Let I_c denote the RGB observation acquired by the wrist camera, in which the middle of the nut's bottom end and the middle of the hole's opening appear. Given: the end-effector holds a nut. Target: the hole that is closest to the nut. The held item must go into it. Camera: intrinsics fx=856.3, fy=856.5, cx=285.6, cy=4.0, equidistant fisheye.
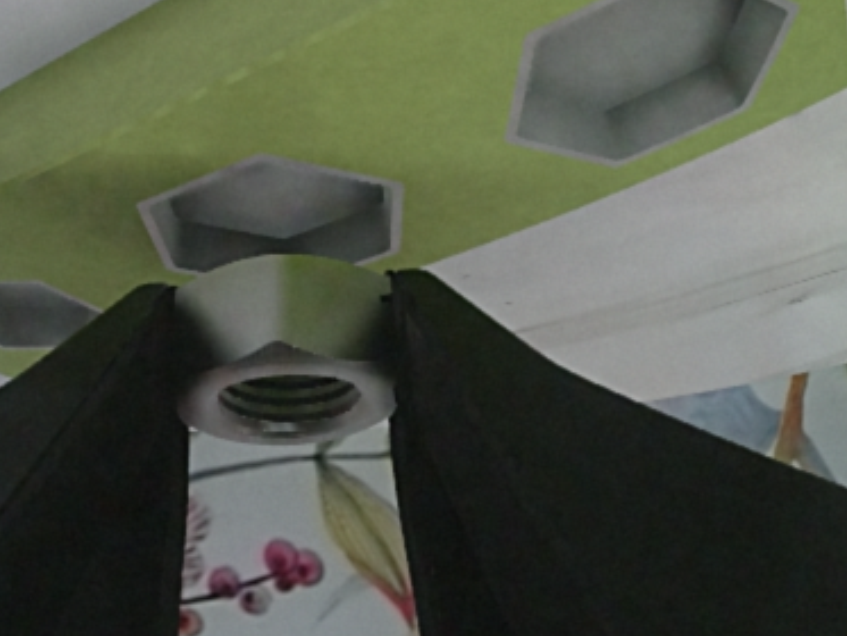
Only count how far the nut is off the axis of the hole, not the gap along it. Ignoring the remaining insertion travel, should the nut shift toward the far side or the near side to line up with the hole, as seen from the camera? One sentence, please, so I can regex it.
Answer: It should shift toward the far side.

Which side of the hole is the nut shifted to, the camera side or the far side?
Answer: The camera side, 3.0 mm.

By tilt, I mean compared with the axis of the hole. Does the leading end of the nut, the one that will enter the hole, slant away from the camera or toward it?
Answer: away

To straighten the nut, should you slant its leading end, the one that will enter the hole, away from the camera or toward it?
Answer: toward
